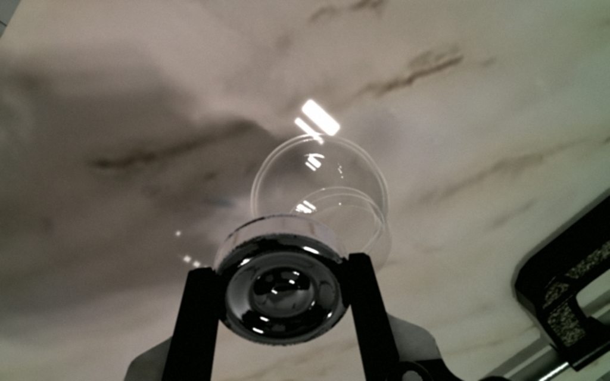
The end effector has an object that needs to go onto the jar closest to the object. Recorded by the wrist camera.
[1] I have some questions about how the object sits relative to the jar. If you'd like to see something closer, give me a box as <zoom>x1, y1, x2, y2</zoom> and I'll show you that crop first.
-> <zoom>30, 11, 400, 381</zoom>
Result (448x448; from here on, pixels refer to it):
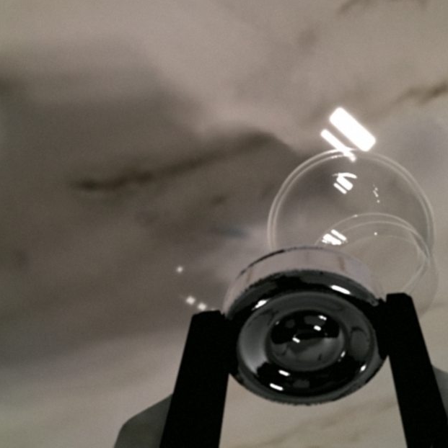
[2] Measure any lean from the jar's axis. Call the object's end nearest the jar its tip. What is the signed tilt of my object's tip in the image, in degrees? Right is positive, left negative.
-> 4.5°
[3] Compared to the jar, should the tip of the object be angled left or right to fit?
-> Left.
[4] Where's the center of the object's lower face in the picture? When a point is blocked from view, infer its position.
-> (306, 315)
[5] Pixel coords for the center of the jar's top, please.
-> (376, 290)
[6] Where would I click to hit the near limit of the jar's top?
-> (362, 233)
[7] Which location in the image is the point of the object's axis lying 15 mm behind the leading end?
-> (306, 348)
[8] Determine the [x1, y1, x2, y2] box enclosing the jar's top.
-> [311, 231, 439, 341]
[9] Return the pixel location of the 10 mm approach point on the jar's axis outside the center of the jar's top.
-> (384, 307)
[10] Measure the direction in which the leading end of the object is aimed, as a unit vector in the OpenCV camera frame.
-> [-0.08, -0.41, 0.91]
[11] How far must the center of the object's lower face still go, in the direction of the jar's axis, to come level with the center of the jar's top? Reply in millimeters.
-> 10.1 mm
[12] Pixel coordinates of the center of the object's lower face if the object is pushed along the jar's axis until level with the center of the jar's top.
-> (303, 297)
